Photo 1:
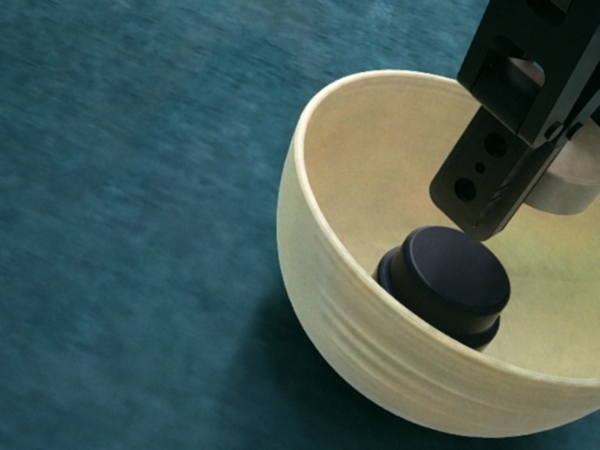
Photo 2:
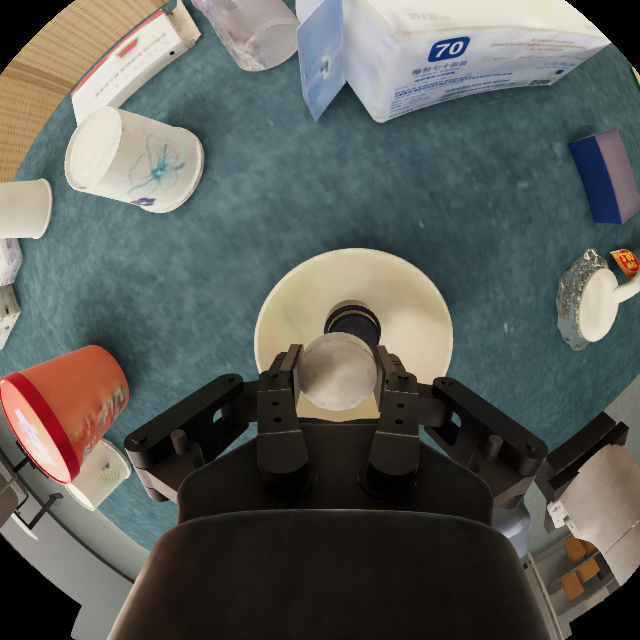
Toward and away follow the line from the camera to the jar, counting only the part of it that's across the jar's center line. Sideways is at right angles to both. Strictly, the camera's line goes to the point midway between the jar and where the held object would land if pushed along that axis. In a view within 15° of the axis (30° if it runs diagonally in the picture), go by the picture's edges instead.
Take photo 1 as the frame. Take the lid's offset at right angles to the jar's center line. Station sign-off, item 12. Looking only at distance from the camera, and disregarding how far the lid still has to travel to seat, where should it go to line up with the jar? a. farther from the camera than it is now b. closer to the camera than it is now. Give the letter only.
b
